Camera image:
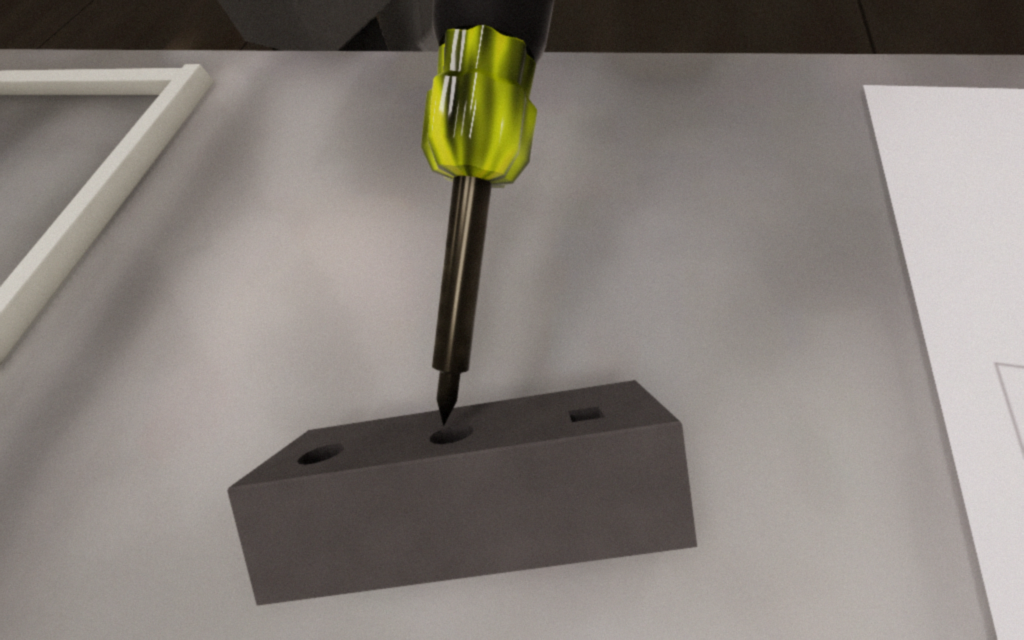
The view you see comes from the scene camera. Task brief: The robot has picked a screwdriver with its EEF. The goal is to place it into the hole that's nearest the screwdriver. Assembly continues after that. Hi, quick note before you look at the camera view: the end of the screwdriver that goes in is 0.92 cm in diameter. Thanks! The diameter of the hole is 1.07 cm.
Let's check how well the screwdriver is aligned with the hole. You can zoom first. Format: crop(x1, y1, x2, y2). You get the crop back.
crop(370, 300, 530, 460)
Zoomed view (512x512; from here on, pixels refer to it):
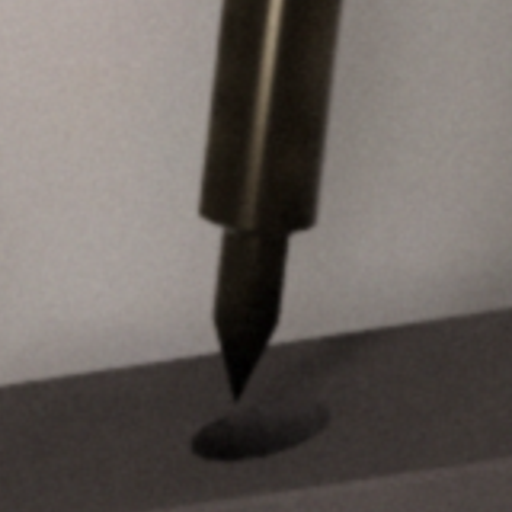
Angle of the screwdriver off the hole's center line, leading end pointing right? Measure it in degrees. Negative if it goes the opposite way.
-17
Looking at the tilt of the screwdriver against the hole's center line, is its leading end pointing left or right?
left
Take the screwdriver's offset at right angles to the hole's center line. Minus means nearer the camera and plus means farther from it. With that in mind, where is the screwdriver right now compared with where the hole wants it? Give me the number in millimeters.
+5.2 mm
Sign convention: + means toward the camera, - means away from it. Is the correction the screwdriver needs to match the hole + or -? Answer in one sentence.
The correction is +.
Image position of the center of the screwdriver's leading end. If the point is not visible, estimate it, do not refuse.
(235, 405)
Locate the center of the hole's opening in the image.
(262, 429)
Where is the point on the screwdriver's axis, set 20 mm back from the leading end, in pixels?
(265, 153)
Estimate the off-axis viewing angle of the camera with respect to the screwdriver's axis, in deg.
69
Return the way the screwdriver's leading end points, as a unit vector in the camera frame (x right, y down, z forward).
[-0.13, 0.99, 0.09]
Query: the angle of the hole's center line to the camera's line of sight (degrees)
70
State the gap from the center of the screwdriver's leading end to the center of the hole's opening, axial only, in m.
0.0005
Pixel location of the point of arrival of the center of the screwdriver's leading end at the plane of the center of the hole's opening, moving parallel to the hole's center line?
(236, 410)
